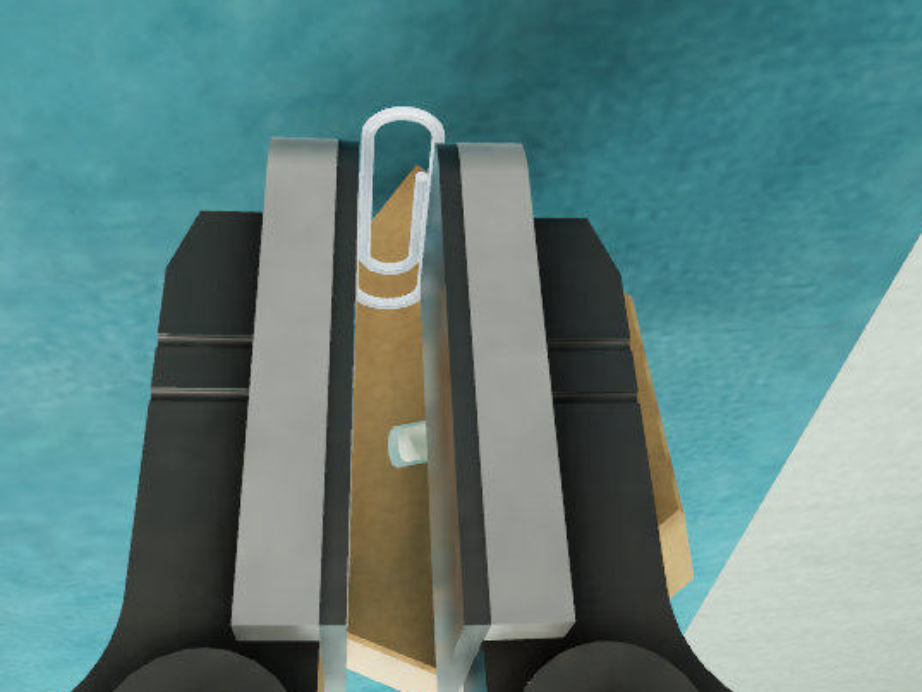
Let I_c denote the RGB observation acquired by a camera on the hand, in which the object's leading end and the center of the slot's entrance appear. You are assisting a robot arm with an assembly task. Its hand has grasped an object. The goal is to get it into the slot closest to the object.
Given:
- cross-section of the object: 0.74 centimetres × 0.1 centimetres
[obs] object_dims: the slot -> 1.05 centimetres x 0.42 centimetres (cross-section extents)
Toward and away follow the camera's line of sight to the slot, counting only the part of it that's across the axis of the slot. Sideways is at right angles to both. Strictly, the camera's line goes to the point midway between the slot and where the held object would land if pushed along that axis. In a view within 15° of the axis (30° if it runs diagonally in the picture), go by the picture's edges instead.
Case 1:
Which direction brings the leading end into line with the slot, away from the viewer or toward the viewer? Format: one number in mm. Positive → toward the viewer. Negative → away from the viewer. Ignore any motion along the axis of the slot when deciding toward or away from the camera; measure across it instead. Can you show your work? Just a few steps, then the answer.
Leading end at (386, 306), slot at (444, 437)
Gap along the axis ≈ 23.5 mm
Pushed straight in, it lands at (443, 421)
Its miss has a component of 14.7 px away from the viewer
Scale that way ≈ 7.82 px/mm
Offset = 14.7 / 7.82 = 1.9 mm
So: 1.9

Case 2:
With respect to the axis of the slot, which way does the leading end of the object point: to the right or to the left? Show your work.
Leading end at (386, 306)
20 mm back along its center line: (394, 175)
If it were straight, that would be at (319, 171)
The difference has a component of 65.2 px to the right
At about 12.43 px/mm, that's 65.2 / 12.43 = 5.2 mm
Its tail end leans asin(5.2 / 20) = 15° that way, so its leading end points to the left
So: left

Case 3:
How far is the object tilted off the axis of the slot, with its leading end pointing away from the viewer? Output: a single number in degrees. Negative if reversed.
9

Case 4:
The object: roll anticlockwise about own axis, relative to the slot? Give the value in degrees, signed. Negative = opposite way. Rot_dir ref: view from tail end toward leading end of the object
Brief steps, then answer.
Across its leading end, its midline runs from (355, 305) to (417, 307)
Matched to the slot, that would run from (355, 307) to (417, 305)
So it's rolled about 5° clockwise
So: -5

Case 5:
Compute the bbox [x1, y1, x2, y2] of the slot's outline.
[398, 413, 491, 461]

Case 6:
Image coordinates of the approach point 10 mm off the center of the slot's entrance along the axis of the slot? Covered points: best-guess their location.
(422, 393)

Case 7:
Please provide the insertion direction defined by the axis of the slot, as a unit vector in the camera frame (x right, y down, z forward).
[0.22, 0.57, 0.79]
